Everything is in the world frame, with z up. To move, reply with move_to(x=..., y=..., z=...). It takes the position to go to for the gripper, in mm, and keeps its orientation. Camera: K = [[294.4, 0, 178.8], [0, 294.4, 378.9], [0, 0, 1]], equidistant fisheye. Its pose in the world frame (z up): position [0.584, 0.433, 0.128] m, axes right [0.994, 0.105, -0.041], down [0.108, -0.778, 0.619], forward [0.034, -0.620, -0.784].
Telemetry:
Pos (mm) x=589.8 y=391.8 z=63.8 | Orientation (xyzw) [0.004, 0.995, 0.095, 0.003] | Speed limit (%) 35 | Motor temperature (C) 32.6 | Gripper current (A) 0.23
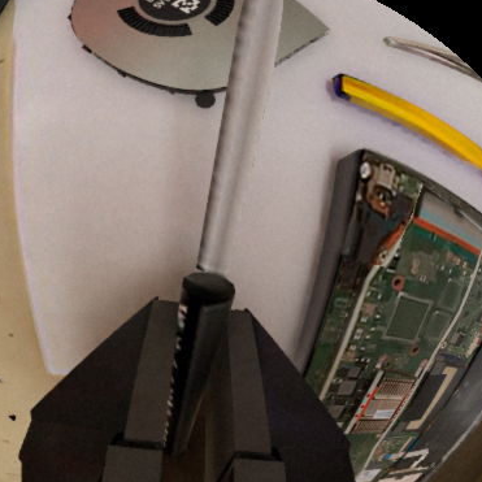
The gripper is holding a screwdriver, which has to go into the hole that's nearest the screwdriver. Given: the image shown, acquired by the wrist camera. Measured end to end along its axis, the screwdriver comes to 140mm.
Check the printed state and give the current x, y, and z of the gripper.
x=589.8 y=391.8 z=63.8
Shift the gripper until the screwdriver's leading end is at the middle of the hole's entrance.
move_to(x=590.1, y=391.2, z=63.3)
